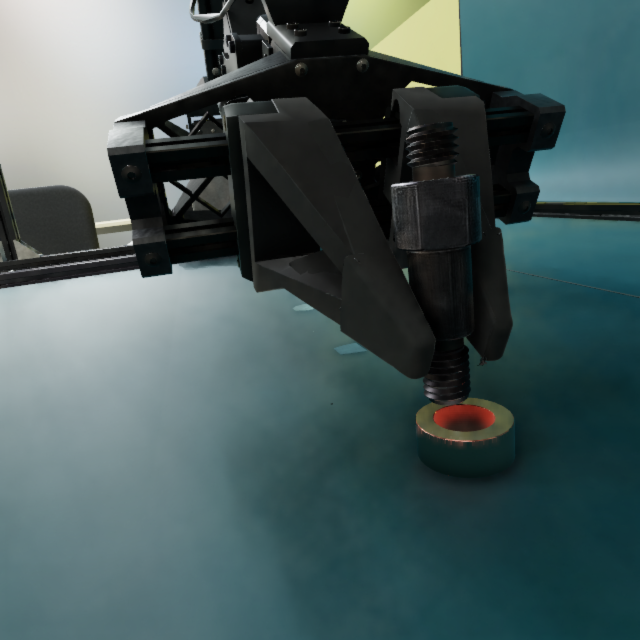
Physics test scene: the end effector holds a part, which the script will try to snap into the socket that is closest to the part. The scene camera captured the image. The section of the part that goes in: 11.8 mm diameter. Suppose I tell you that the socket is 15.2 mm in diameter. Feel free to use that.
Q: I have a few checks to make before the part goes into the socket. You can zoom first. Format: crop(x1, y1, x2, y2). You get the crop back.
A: crop(320, 200, 580, 460)
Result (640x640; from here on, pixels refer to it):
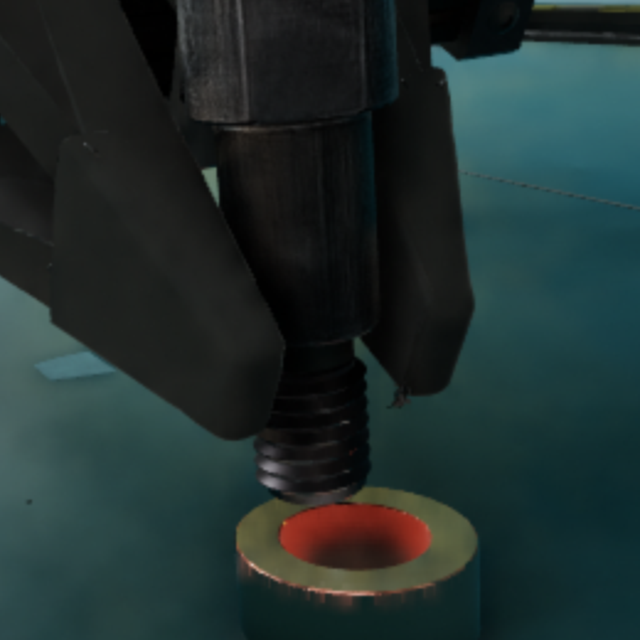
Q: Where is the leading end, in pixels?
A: (311, 485)
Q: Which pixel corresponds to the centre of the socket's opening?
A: (353, 534)
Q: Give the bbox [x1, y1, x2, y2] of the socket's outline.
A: [279, 503, 429, 569]
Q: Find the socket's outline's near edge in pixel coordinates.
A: (356, 569)
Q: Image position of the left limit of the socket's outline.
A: (279, 534)
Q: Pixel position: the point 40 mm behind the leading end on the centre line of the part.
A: (287, 107)
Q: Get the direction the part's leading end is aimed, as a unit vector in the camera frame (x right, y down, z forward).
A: [0.12, 0.96, 0.26]
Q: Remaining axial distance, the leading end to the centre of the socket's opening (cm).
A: 0.60 cm
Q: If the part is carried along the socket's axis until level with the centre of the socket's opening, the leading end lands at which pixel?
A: (313, 536)
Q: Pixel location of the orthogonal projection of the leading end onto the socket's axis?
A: (351, 483)
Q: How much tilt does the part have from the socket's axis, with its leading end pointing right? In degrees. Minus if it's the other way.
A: 1
